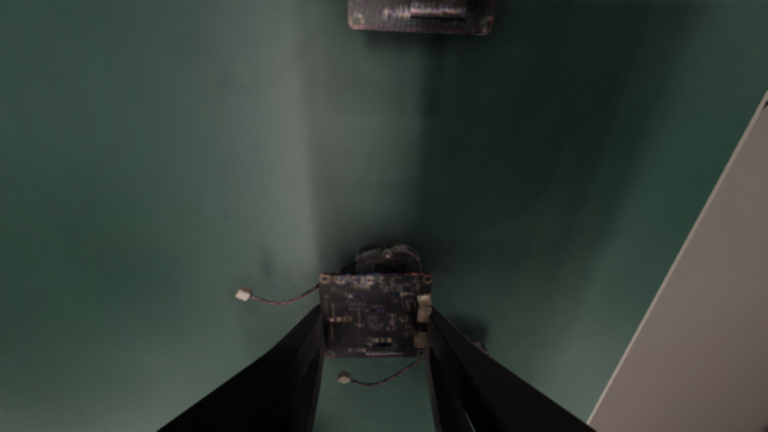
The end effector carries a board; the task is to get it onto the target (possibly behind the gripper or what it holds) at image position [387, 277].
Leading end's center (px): (374, 315)
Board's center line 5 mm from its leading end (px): (374, 326)
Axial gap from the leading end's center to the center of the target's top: 11.2 mm
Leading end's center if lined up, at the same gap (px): (388, 297)
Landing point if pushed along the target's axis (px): (374, 294)
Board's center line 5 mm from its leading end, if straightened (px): (374, 326)
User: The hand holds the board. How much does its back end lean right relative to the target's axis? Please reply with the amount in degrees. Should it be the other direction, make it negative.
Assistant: 1
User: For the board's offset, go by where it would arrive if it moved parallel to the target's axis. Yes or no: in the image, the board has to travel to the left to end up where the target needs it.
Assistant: No
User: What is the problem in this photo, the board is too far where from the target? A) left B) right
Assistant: A
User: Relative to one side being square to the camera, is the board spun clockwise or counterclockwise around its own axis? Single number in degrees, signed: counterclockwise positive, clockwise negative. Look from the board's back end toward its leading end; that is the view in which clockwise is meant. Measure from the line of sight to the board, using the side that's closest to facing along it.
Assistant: -1
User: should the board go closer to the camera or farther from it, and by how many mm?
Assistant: closer to the camera, 8.2 mm
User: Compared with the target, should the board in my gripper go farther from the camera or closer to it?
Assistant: It should go closer to the camera.
